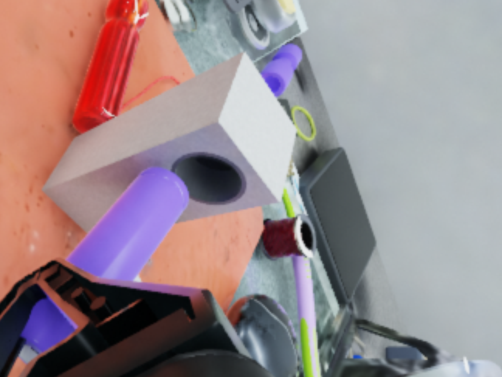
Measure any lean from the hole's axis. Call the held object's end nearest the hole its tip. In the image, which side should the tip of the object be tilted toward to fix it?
Left

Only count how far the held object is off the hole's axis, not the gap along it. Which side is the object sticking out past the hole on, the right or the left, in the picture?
left

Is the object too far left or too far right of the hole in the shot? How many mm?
Left, 11 mm

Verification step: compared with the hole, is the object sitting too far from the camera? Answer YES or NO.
YES

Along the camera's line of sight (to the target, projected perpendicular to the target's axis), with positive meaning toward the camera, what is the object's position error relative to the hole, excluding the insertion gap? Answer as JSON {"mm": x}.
{"mm": -6}

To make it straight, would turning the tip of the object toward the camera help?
Yes

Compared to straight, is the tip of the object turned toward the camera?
No

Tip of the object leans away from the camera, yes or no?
Yes
